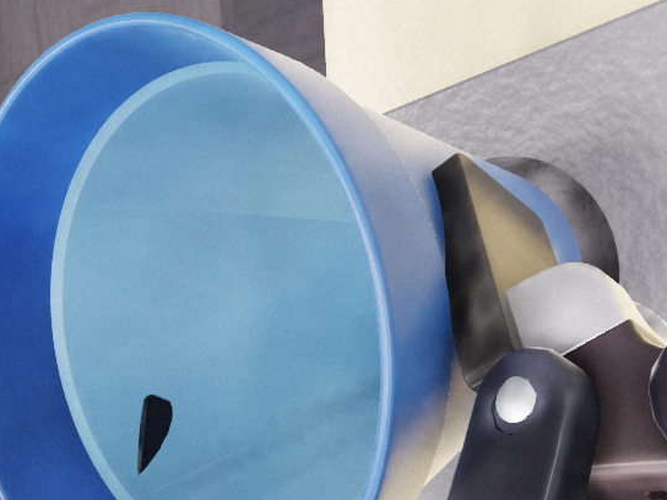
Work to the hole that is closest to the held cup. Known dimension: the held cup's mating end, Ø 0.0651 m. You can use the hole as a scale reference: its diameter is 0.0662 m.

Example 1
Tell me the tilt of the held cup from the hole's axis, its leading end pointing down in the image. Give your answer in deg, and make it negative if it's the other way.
+0.2

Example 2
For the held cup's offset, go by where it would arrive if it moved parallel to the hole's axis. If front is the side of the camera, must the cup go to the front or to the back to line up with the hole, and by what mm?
To the back, 0.8 mm.

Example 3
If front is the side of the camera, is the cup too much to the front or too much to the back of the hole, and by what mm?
Too much to the front, 0.8 mm.

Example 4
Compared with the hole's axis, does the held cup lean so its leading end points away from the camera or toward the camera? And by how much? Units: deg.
8.0 deg away

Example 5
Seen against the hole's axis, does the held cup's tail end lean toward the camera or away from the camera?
toward
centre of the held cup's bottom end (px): [472, 278]
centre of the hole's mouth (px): [504, 272]
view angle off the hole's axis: 29.2 deg
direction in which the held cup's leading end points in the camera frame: [0.57, -0.08, 0.82]
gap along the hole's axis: 18.5 mm
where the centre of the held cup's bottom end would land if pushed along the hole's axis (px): [506, 272]
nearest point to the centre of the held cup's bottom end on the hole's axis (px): [470, 277]
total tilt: 8.0 deg
